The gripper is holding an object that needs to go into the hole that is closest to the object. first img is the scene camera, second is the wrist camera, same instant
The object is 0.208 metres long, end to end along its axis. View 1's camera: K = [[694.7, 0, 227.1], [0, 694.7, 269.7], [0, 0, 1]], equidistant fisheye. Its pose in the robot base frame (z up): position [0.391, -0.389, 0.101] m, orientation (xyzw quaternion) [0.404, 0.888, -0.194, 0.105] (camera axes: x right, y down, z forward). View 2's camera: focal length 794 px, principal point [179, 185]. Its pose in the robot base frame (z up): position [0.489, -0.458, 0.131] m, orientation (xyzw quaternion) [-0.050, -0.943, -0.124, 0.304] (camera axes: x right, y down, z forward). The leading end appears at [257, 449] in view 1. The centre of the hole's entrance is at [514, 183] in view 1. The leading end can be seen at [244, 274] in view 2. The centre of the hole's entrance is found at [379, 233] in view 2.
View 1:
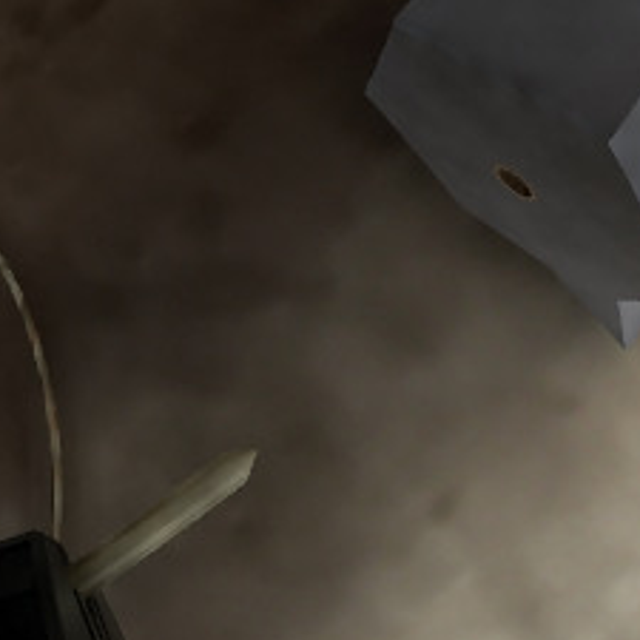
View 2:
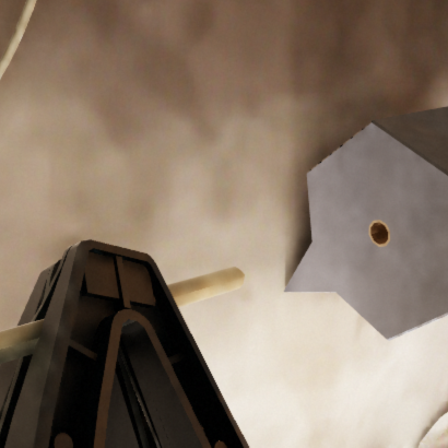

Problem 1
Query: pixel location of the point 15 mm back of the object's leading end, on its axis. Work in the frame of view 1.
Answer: [142, 535]
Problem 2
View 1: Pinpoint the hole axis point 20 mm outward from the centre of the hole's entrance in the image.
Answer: [400, 324]
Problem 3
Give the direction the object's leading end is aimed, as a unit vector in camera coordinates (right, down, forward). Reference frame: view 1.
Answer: [0.79, -0.60, 0.12]
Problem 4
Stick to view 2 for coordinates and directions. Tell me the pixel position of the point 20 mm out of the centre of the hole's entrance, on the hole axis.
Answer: [309, 254]
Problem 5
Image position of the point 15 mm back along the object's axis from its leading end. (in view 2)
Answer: [189, 291]
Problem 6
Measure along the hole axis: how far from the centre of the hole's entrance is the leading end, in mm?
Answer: 39.4 mm
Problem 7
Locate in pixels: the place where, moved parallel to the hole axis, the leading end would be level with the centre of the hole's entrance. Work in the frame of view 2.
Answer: [393, 229]
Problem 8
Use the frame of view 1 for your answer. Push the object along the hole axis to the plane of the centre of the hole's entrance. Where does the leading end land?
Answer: [502, 160]
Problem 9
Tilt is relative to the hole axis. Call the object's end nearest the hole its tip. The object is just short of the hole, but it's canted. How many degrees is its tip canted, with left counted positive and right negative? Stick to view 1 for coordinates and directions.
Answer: -10°
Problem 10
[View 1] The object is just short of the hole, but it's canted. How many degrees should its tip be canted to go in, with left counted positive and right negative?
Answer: +10°
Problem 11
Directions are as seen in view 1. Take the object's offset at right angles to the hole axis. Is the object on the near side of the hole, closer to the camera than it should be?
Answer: Yes
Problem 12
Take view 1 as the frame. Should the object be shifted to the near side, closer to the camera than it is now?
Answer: No
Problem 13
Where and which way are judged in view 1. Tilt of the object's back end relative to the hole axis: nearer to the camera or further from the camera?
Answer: nearer
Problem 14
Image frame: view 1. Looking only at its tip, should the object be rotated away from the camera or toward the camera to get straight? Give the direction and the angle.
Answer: Toward the camera, 11°
